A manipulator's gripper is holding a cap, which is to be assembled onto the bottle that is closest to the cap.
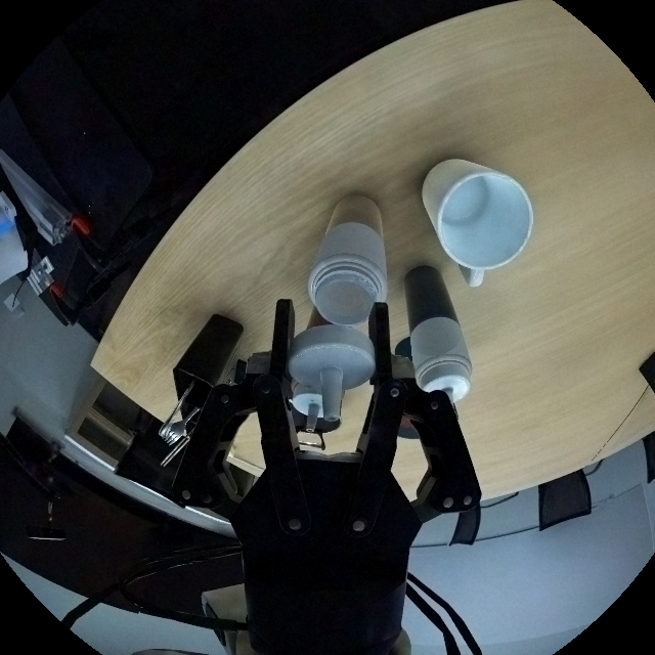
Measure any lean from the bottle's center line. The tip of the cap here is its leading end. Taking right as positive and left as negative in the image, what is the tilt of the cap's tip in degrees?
-7°
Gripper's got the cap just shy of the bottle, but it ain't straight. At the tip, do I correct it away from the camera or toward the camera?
Away
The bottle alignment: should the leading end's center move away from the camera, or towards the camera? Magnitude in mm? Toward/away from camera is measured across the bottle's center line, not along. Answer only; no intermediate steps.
Towards, 2.5 mm
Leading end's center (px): (331, 352)
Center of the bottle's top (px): (345, 304)
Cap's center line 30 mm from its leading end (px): (331, 411)
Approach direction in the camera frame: [0.13, -0.67, 0.73]
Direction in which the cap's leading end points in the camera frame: [0.01, -0.75, 0.66]
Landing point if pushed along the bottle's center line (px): (339, 306)
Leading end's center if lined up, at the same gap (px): (338, 349)
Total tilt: 10 deg
